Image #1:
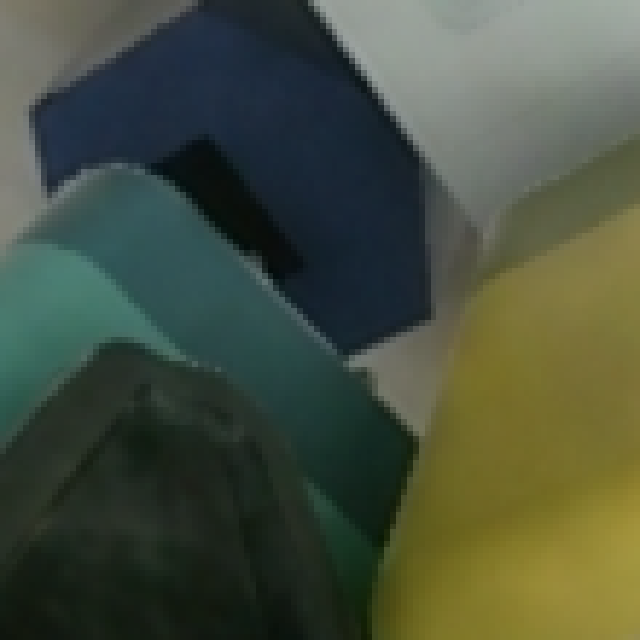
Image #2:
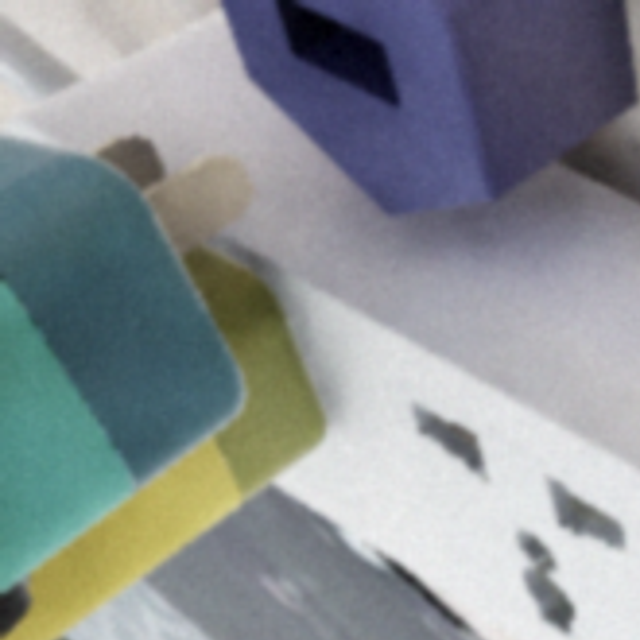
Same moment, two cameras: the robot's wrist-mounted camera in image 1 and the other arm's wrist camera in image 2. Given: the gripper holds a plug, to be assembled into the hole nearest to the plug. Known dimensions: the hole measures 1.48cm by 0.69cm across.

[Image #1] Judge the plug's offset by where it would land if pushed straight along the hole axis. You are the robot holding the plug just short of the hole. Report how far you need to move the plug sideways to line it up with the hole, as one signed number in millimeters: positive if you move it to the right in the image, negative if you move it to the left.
-9 mm
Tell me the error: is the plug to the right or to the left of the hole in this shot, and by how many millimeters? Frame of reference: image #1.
To the right, 9 millimeters
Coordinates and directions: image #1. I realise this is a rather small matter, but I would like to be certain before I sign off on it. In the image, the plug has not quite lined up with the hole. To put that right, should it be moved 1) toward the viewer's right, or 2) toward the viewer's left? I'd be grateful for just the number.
2
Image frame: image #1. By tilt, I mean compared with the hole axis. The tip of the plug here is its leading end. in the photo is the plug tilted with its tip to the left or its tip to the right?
right
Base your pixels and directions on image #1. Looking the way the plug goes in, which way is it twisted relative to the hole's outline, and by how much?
Counterclockwise, 12°
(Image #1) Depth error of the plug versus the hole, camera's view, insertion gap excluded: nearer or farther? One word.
nearer
